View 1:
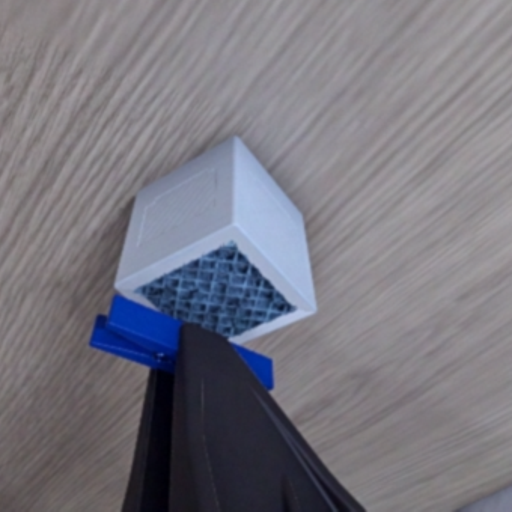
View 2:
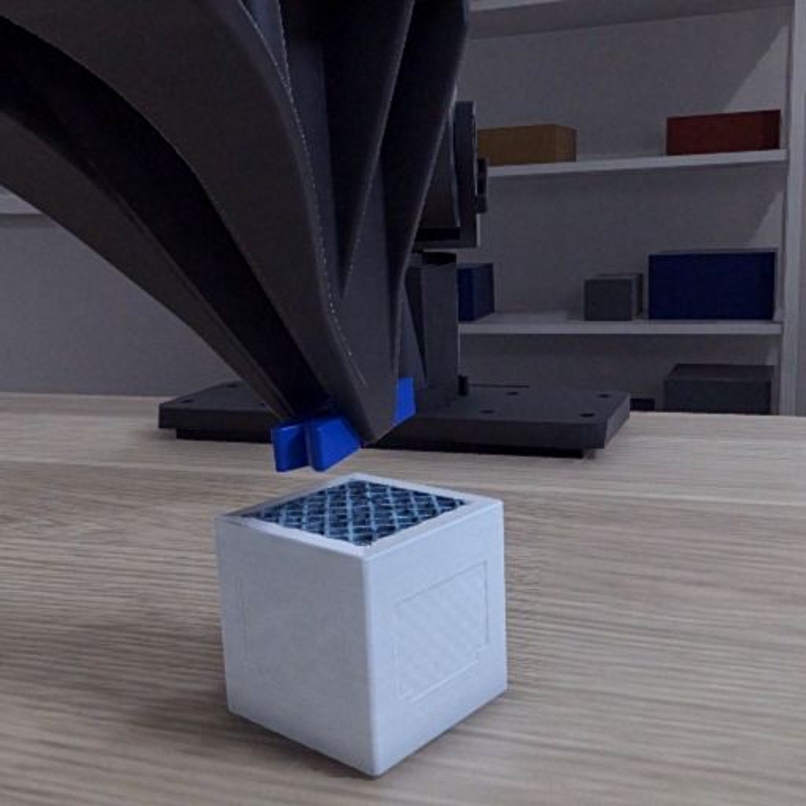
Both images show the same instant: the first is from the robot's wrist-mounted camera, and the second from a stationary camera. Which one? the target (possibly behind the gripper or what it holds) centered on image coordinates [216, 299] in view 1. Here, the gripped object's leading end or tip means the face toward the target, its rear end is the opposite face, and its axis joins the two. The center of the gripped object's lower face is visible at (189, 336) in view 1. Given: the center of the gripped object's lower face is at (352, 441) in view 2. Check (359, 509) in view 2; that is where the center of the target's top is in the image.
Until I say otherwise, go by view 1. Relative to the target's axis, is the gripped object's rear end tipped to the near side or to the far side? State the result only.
far side

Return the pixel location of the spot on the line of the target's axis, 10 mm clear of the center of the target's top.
(215, 332)

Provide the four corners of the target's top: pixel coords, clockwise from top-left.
(110, 286), (235, 221), (320, 312), (201, 361)

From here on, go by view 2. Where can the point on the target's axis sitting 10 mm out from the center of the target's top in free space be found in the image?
(356, 457)

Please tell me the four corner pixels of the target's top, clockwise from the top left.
(208, 518), (355, 471), (506, 500), (364, 559)

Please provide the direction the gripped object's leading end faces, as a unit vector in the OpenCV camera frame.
[0.10, 0.98, 0.19]

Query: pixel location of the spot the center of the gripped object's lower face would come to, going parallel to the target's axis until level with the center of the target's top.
(355, 500)

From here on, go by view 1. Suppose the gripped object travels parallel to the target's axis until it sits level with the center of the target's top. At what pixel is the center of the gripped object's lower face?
(192, 298)
